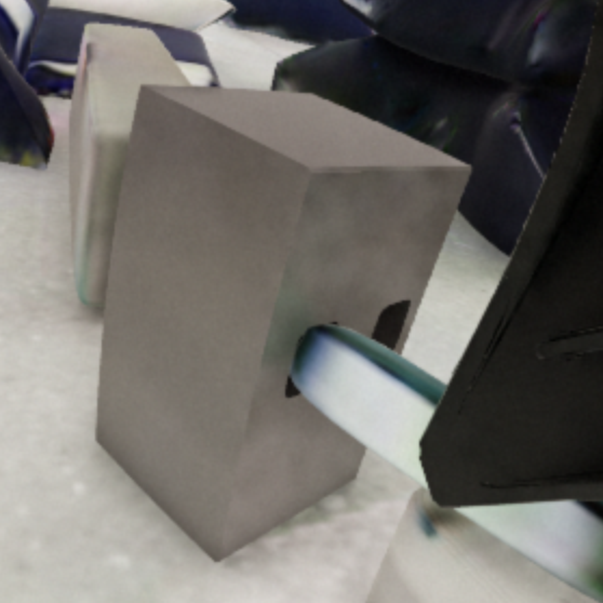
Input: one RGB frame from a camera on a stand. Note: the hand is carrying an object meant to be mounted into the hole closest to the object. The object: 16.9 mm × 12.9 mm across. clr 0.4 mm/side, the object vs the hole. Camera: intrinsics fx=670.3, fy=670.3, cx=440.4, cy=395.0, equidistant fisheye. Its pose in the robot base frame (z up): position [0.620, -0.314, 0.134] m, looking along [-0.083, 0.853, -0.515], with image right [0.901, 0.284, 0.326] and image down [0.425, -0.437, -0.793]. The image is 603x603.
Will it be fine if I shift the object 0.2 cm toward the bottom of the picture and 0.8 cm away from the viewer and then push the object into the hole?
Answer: No. Roll the object 16° anticlockwise, as seen from its rear end. Then make that move, and slide it straight in.
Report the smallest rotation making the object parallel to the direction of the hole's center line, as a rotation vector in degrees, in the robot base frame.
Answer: [0, 0, -2]
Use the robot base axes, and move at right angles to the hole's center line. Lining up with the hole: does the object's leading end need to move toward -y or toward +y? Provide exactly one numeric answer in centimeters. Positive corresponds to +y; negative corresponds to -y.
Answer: 0.5
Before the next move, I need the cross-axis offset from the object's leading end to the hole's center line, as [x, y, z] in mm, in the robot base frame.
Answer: [1.6, 5.4, -6.2]
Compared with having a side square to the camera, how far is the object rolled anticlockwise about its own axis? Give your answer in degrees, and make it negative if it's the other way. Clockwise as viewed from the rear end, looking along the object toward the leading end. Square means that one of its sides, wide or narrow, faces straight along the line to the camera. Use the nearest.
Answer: 19
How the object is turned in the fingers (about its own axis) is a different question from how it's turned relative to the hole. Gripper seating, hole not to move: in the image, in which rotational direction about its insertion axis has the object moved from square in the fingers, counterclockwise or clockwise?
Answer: Clockwise
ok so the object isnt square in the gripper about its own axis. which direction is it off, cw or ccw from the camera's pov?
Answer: cw
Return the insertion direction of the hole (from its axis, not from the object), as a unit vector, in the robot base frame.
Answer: [-0.96, 0.28, 0.00]
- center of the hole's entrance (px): [311, 360]
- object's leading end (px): [304, 345]
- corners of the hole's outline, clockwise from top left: [300, 332], [342, 319], [322, 384], [281, 401]
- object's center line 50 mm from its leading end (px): [507, 483]
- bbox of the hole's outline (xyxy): [281, 319, 342, 401]
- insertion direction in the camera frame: [-0.79, -0.53, 0.32]
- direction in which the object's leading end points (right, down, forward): [-0.80, -0.53, 0.29]
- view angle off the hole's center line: 61°
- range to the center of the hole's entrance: 14.6 cm
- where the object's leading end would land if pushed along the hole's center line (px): [300, 342]
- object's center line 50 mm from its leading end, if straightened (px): [504, 486]
